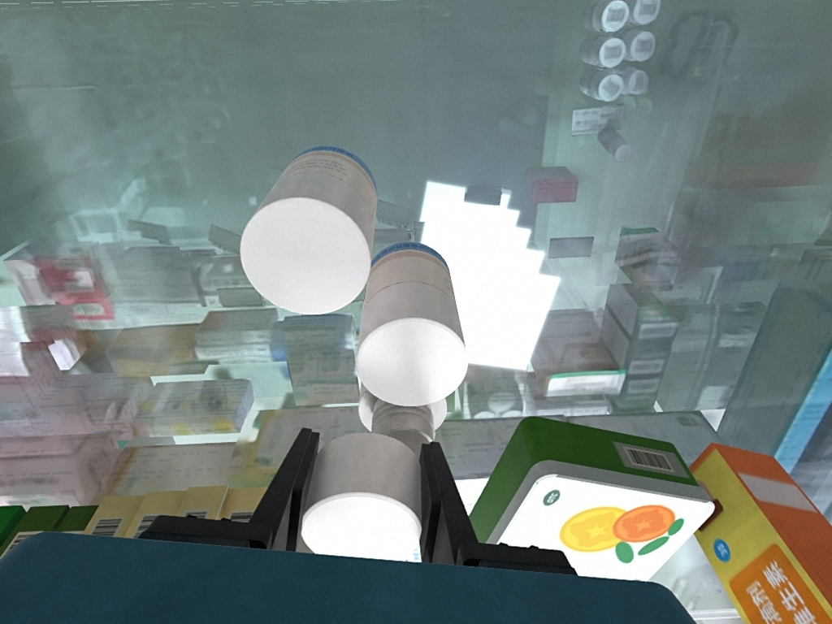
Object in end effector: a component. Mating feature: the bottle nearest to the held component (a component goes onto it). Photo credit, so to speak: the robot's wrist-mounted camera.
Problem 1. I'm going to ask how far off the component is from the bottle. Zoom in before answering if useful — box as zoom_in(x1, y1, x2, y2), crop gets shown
zoom_in(280, 360, 490, 570)
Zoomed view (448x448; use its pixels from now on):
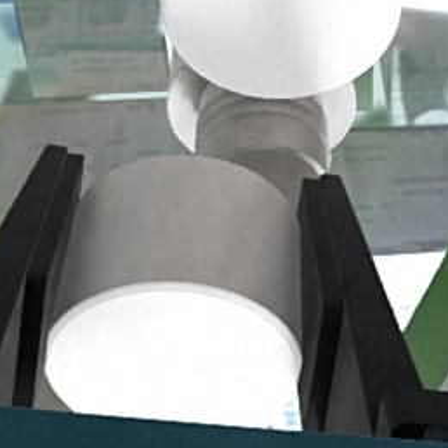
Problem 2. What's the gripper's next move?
Shift the component 14 mm right and 7 mm to the far side. Then guide it straight on.
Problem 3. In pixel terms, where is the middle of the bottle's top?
(262, 192)
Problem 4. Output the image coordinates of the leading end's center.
(186, 235)
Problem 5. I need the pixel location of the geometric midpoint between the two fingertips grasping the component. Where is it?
(187, 221)
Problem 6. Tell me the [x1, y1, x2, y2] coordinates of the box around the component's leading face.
[72, 153, 300, 308]
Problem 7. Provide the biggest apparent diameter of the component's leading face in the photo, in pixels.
228 px
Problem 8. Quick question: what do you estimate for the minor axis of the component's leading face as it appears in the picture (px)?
154 px
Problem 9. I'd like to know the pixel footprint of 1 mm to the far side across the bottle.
3.6
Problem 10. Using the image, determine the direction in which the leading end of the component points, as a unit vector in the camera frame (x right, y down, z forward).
[-0.01, -0.52, 0.85]
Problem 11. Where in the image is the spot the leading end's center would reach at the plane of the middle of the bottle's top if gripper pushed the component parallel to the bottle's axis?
(190, 167)
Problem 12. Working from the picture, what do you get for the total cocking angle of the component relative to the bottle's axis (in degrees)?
2°
